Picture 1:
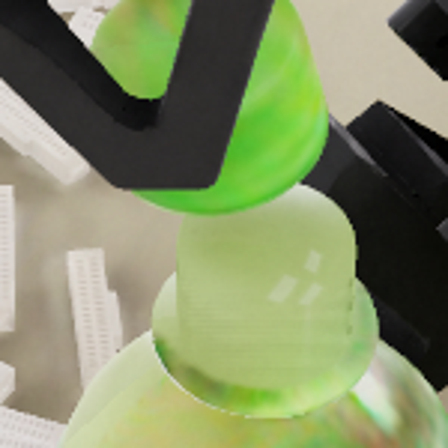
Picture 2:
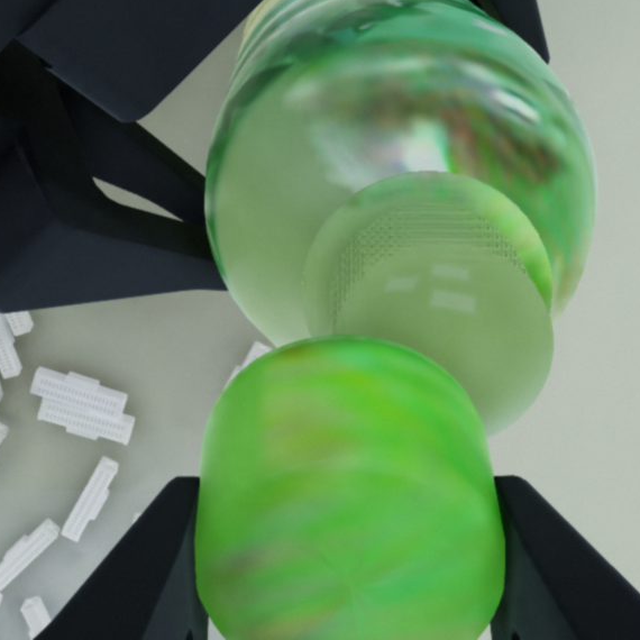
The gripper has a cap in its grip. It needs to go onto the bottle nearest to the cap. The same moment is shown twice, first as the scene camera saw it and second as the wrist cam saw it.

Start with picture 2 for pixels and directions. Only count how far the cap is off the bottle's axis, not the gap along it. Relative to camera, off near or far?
Far
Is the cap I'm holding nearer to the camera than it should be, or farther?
It's farther than it should be.
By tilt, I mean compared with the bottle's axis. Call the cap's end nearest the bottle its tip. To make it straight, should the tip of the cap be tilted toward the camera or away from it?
The tip should be tilted 11° away from the camera.
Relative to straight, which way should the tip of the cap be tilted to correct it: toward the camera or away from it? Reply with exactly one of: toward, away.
away
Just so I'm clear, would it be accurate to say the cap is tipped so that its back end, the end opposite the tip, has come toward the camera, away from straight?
No
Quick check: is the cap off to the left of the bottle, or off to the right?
It's off to the left.
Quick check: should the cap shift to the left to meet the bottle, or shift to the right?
It should shift to the right.
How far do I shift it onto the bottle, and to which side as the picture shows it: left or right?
12.4 mm to the right
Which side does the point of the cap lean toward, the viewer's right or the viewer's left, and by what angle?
The viewer's right, 2°
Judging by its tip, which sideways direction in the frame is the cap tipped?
Right
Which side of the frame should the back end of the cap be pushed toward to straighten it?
Right
